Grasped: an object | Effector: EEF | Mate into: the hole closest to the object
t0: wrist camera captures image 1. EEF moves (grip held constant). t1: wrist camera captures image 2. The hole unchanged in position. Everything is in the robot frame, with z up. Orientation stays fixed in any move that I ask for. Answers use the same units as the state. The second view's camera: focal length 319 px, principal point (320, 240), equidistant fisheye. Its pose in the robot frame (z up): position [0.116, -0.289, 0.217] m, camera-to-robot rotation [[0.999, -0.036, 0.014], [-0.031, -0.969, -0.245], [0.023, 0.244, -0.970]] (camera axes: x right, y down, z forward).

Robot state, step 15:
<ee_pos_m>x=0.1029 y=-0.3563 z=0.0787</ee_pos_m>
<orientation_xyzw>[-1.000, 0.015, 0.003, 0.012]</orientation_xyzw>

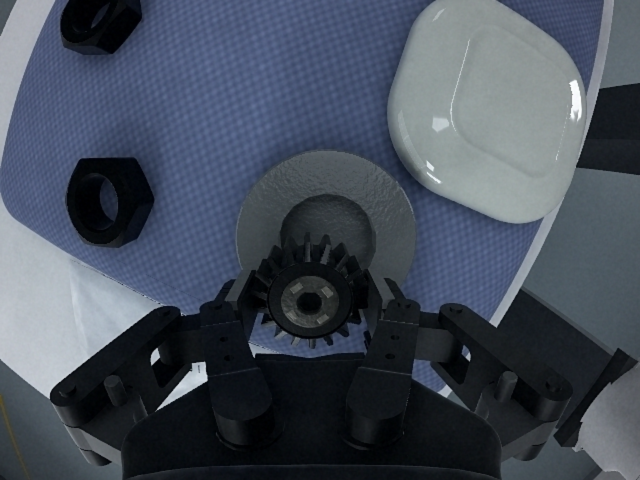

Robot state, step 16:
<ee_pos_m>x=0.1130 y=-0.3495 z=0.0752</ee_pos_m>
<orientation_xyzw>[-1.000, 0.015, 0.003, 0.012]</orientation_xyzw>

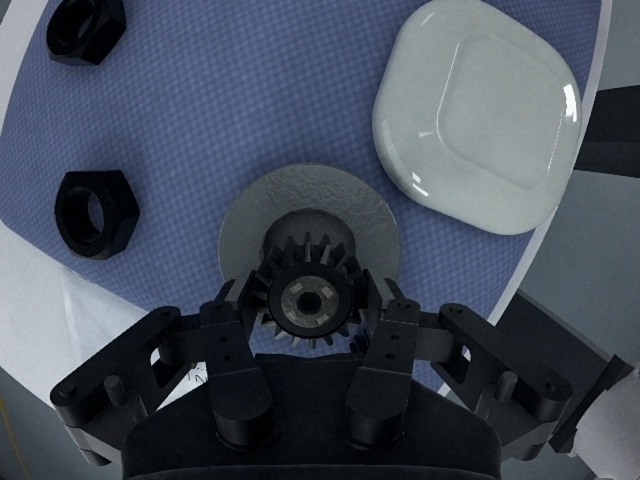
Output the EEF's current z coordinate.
0.0752 m
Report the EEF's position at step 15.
x=0.1029 y=-0.3563 z=0.0787
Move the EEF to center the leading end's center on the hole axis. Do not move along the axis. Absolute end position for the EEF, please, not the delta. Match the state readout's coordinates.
x=0.1127 y=-0.3422 z=0.0752
